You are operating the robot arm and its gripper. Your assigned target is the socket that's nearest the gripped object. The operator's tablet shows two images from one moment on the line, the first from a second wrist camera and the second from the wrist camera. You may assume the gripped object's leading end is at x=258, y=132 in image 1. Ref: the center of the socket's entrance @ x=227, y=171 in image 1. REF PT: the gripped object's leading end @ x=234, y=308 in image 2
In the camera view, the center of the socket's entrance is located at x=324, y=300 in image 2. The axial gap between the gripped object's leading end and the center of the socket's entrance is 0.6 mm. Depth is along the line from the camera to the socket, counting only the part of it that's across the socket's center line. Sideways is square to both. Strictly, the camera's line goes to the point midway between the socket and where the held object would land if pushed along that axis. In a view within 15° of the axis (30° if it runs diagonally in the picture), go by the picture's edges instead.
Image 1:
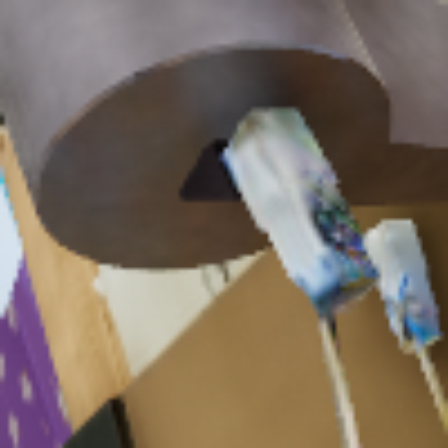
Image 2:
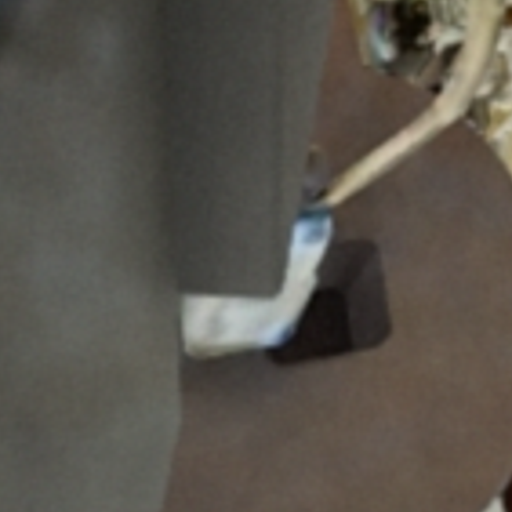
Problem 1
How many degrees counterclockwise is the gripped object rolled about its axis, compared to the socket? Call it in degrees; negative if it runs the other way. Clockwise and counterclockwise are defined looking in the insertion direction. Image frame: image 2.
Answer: +0.7
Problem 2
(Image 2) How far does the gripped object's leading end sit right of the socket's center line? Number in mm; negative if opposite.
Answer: -7.8
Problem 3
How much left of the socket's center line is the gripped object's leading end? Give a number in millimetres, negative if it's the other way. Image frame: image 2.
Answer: +7.8
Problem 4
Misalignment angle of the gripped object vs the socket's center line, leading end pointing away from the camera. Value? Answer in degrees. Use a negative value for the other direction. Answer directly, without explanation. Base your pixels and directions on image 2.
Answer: -3.1
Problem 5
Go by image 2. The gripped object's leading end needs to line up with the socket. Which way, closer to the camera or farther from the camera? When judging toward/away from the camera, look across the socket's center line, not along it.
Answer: Farther
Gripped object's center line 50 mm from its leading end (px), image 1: x=423, y=419
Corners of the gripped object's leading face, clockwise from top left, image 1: x=246, y=105, x=300, y=105, x=269, y=157, x=216, y=159
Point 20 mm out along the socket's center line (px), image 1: x=272, y=280
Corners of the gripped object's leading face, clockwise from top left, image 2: x=176, y=276, x=281, y=256, x=293, y=341, x=185, y=364
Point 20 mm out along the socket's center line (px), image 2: x=364, y=239
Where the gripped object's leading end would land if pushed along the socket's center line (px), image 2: x=233, y=310
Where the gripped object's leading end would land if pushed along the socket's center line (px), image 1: x=256, y=129
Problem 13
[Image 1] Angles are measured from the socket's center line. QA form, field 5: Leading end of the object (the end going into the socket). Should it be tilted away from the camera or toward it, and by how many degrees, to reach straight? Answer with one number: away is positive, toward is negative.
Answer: 2.1°
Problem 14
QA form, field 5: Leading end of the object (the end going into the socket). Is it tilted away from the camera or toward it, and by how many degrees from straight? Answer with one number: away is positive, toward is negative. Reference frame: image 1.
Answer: -2.1°
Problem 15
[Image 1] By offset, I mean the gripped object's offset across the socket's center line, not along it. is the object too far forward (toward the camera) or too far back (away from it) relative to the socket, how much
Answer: too far forward, 7.7 mm
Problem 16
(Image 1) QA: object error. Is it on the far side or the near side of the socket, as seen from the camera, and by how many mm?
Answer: Near side, 7.7 mm
